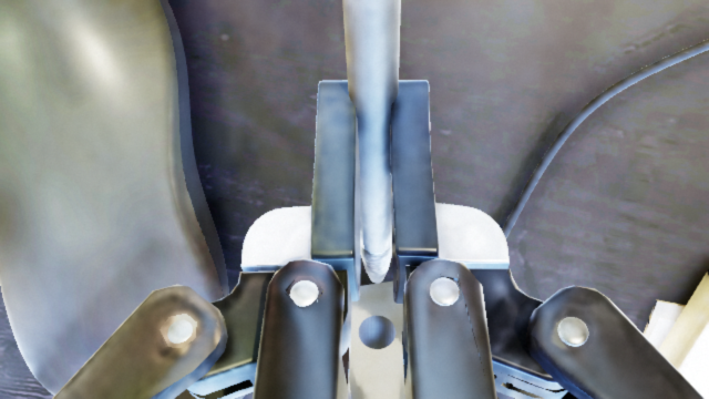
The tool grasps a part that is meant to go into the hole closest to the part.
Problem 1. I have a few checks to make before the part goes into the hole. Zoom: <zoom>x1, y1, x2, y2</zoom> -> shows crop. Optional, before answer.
<zoom>280, 210, 460, 390</zoom>
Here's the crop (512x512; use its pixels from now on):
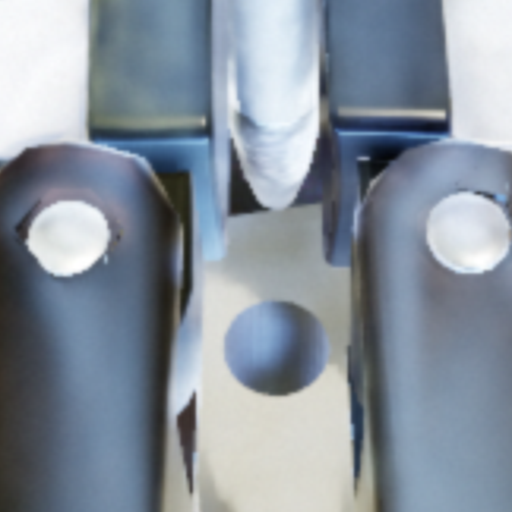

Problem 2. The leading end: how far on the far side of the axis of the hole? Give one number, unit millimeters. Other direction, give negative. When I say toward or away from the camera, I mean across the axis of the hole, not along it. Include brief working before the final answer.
Leading end at x=275, y=190, hole at x=276, y=347
Gap along the axis ≈ 23.9 mm
Pushed straight in, it lands at x=275, y=307
Its miss has a component of 40.0 px away from the camera
Scale that way ≈ 8.45 px/mm
Offset = 40.0 / 8.45 = 4.7 mm
=> +4.7

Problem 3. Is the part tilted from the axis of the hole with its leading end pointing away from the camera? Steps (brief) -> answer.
Leading end at x=275, y=190
30 mm back along its center line: x=272, y=29
If it were straight, that would be at x=276, y=6
The difference has a component of 22.5 px towards the camera
At about 9.45 px/mm, that's 22.5 / 9.45 = 2.4 mm
Its rear end leans asin(2.4 / 30) = 5° that way, so its leading end points away from the camera
=> yes

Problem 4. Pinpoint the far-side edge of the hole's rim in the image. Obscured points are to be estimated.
x=276, y=300

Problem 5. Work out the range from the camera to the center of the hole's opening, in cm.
20.8 cm

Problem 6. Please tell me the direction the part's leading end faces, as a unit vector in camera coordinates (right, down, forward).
[0.04, 0.55, 0.83]

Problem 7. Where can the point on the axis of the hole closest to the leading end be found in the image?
x=276, y=233
